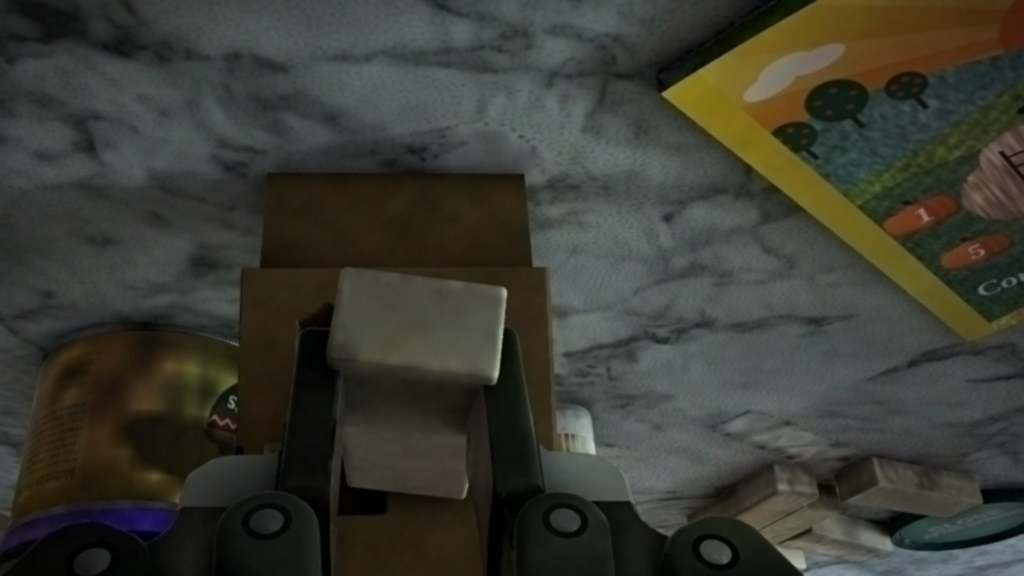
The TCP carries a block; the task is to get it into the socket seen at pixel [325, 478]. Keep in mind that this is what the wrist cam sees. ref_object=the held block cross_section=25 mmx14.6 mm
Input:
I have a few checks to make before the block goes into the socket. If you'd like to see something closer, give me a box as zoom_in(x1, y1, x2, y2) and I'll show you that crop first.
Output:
zoom_in(90, 76, 590, 576)
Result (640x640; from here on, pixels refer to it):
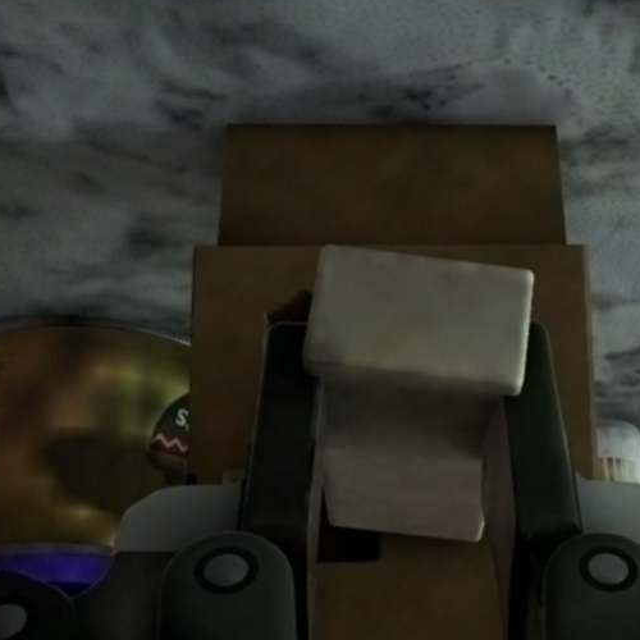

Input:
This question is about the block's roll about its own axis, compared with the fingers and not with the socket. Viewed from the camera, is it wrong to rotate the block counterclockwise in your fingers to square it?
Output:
No

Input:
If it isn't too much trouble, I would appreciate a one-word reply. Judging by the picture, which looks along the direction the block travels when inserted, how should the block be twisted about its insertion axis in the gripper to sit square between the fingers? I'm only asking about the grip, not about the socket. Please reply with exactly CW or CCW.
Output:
CCW

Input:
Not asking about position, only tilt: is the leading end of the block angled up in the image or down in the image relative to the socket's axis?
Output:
Down

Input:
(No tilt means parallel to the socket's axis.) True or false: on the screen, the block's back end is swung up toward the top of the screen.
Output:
True

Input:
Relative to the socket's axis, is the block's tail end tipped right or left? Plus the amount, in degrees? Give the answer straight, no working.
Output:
0°

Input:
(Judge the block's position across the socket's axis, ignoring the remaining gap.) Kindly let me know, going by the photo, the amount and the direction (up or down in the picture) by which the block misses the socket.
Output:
Up, 3.8 mm

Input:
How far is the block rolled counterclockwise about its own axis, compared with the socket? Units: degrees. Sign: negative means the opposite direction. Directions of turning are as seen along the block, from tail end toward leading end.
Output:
-8

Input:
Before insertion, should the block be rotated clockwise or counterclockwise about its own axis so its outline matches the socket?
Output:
Counterclockwise
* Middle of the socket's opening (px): (301,515)
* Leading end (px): (410,492)
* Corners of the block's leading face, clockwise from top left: (342,441), (488,459), (479,543), (328,526)
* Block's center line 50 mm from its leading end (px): (416,388)
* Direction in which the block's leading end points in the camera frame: [-0.11, 0.43, 0.90]
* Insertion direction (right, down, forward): [-0.11, 0.25, 0.96]
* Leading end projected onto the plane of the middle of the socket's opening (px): (410,493)
